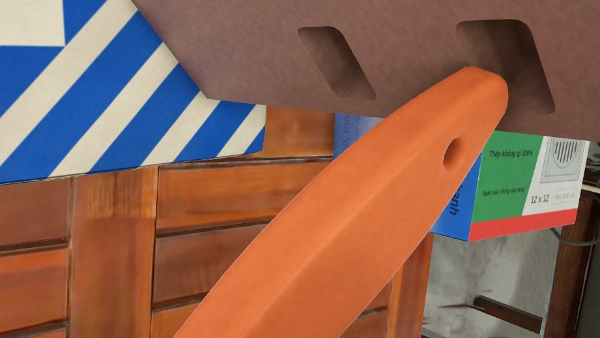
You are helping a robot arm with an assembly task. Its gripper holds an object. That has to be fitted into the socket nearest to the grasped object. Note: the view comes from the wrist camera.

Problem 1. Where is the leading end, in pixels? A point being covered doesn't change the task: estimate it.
(492, 81)
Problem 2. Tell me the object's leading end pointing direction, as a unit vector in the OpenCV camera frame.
[0.69, -0.70, 0.18]
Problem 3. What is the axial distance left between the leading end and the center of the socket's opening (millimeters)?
1.3
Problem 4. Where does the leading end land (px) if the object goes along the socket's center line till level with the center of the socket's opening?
(496, 75)
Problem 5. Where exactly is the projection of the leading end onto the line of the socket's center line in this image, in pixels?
(501, 74)
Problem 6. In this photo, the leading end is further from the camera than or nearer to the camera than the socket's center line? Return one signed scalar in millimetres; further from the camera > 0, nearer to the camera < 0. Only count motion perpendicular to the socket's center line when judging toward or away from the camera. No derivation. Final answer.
2.5
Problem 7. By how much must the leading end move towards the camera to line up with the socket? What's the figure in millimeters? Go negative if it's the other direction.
2.5
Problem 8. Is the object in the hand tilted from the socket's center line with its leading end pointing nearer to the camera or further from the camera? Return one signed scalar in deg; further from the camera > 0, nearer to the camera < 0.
-6
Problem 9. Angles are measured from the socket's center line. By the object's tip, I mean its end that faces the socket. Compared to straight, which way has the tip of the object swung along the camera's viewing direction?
Toward the camera
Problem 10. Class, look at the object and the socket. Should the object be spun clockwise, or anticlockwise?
anticlockwise
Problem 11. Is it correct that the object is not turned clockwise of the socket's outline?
No
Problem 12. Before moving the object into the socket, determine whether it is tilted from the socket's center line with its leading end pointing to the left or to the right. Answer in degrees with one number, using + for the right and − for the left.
8
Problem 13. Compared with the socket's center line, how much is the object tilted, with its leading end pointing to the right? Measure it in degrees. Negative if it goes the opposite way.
8
